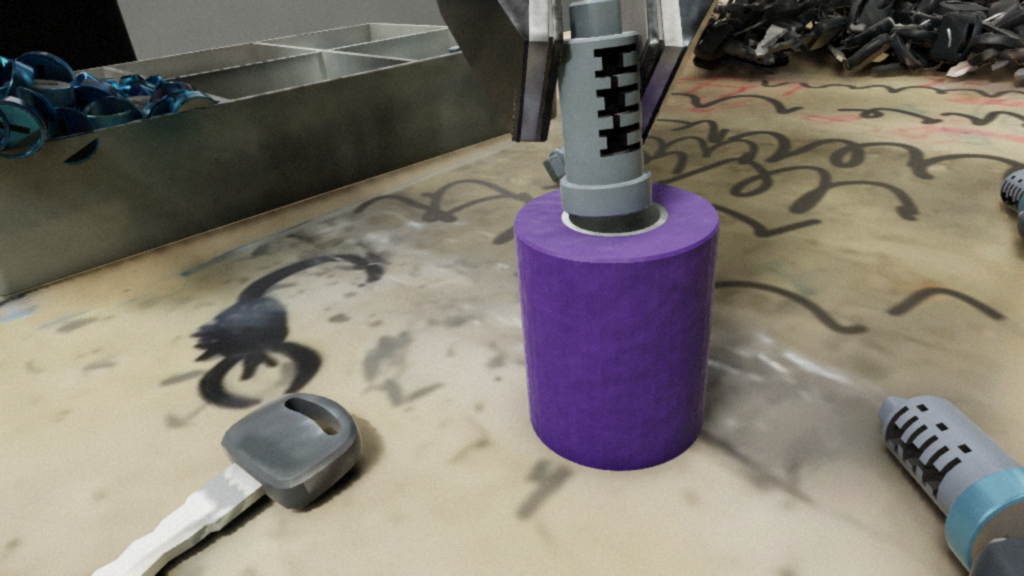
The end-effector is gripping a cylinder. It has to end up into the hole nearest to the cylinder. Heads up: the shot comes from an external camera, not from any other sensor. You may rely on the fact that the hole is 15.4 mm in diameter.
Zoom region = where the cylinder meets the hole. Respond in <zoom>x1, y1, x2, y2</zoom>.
<zoom>430, 0, 840, 410</zoom>
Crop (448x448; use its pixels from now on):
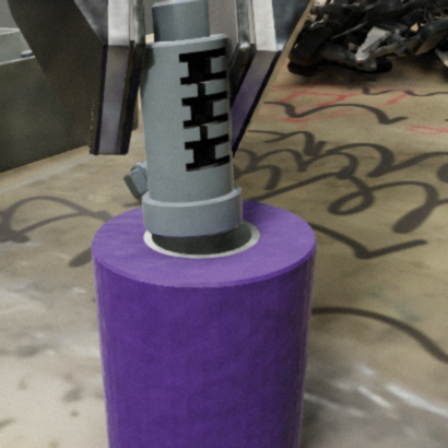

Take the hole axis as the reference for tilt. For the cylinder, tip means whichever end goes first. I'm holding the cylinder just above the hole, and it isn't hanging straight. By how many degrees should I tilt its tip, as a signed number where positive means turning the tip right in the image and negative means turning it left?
-3°

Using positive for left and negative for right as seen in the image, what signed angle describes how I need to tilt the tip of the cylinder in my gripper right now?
3°

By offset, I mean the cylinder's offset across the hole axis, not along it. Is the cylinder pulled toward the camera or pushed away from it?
pulled

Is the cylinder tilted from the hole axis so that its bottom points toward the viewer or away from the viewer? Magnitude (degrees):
6° toward

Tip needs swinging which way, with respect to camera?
Away from the camera.

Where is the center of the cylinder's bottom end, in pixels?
[192, 224]

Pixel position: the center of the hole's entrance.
[201, 234]

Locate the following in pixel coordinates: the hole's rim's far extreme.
[200, 216]

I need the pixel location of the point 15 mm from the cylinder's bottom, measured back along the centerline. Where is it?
[186, 122]

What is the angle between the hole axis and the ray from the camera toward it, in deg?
68

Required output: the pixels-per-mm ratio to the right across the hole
6.5

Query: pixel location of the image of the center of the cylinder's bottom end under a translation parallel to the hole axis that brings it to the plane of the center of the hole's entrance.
[193, 242]

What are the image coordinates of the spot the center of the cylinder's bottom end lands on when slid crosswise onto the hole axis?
[201, 216]

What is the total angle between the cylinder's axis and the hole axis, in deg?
6
